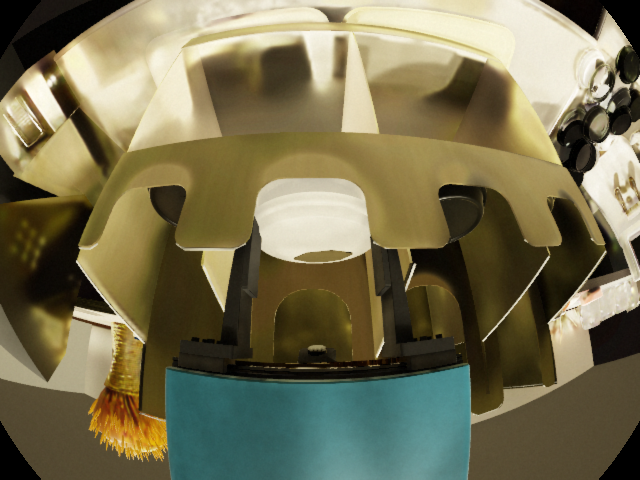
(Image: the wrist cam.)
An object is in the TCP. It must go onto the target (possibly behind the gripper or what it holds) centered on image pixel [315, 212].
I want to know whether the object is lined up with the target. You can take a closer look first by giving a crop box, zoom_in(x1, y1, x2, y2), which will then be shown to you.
zoom_in(200, 150, 390, 340)
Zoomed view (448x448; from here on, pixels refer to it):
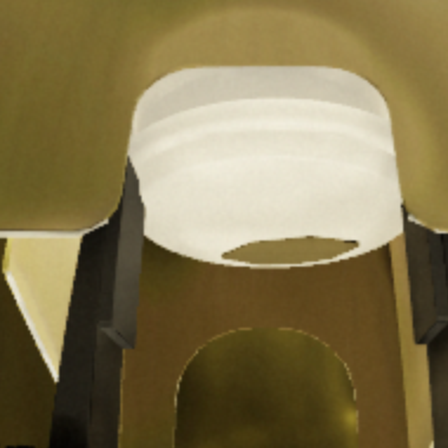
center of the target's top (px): (271, 146)
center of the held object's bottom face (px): (272, 186)
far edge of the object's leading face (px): (273, 241)
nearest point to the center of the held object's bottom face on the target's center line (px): (271, 192)
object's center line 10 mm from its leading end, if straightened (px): (272, 216)
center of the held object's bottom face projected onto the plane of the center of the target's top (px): (272, 140)

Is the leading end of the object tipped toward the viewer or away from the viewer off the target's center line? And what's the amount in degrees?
toward, 7°

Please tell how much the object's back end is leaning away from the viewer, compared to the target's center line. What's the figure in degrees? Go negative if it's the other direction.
7

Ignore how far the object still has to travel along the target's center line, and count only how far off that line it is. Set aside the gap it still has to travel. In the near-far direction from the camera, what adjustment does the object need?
Move it farther from the camera.

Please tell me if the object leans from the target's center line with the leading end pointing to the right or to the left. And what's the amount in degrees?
0°

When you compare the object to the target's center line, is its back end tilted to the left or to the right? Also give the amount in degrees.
0°

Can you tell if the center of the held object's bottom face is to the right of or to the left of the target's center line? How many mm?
right, 0.3 mm

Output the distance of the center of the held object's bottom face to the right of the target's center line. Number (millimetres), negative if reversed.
0.3
